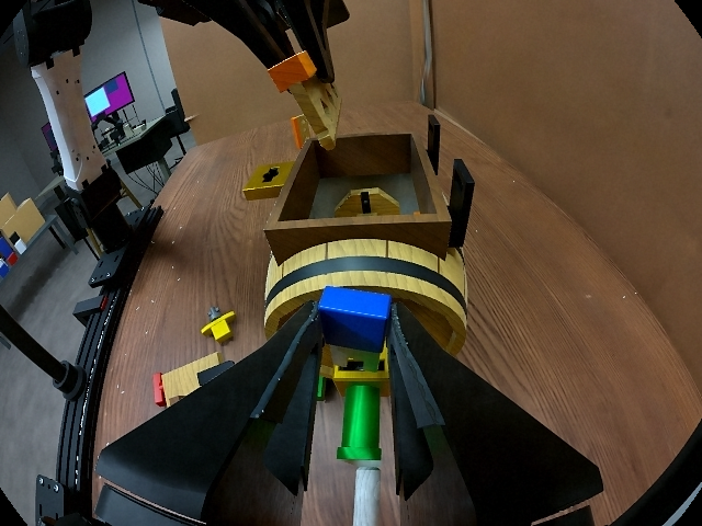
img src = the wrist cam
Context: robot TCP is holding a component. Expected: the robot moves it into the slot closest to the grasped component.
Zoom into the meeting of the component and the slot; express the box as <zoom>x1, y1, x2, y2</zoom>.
<zoom>290, 270, 410, 390</zoom>
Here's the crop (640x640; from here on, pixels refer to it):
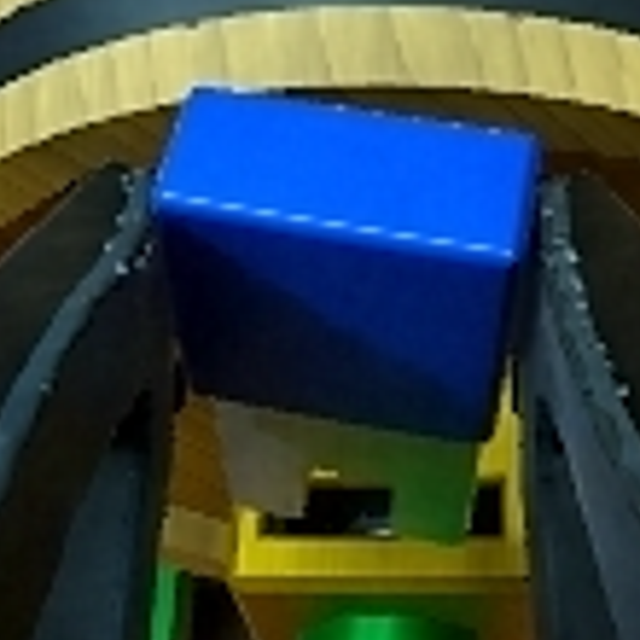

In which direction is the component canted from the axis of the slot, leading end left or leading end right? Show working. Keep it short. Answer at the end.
Leading end at (351, 518)
50 mm back along its center line: (348, 174)
If it were straight, that would be at (272, 183)
The difference has a component of 76.3 px right
At about 16.99 px/mm, that's 76.3 / 16.99 = 4.5 mm
Its tail end leans asin(4.5 / 50) = 5° that way, so its leading end points left
So: Left

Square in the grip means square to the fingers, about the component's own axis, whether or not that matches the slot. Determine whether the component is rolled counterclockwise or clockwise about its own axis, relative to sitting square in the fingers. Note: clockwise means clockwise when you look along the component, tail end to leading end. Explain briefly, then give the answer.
Across its leading end, its midline runs from (244, 498) to (461, 537)
Square in the fingers, that would run from (241, 515) to (462, 520)
So it's rolled about 10° clockwise
So: Clockwise

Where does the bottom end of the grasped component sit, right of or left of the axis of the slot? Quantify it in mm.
2.9 mm left

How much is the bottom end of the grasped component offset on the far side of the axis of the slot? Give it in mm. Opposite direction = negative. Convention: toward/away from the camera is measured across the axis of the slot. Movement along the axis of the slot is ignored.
-3.0

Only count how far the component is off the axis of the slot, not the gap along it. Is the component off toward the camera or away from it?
toward

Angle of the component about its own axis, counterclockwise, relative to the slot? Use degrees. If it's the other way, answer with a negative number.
-9

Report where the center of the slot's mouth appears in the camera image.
(382, 507)

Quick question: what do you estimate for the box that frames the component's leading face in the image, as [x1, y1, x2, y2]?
[240, 483, 464, 553]

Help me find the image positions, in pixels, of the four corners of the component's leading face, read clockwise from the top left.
(248, 483), (464, 522), (458, 553), (240, 513)

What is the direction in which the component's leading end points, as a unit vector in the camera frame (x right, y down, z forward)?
[0.02, 0.70, 0.71]

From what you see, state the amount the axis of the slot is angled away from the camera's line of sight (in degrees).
24

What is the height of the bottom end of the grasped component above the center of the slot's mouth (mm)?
5.8

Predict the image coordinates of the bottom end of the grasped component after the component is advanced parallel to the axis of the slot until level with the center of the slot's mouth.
(357, 543)
